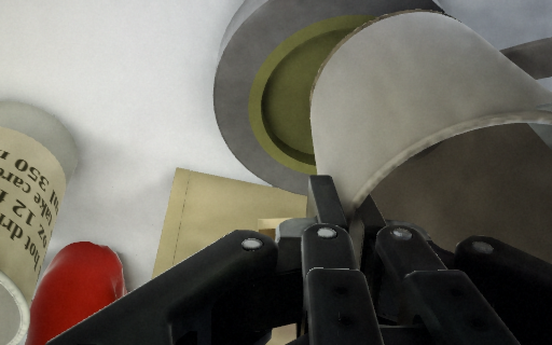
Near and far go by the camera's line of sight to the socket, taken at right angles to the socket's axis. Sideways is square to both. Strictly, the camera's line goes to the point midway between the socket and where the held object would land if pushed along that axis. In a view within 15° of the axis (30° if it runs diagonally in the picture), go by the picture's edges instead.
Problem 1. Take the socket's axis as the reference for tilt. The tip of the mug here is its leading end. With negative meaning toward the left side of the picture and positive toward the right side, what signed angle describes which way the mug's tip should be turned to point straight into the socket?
+3°
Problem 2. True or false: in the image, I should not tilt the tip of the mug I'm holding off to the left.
True
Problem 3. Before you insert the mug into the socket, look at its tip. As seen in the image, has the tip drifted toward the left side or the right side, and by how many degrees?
The left side, 3 degrees
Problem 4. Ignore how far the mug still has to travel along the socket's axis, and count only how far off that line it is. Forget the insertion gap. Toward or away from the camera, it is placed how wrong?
Too much toward the camera
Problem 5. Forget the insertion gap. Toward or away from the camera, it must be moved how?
Away from the camera
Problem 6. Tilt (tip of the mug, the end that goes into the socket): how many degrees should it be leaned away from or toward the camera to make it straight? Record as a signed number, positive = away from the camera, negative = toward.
-4°
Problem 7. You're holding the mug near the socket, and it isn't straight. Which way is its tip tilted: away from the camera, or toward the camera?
away
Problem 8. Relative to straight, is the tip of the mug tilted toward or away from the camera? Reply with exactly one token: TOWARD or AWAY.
AWAY
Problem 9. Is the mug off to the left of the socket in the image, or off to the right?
It's off to the right.
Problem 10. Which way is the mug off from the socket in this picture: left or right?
right
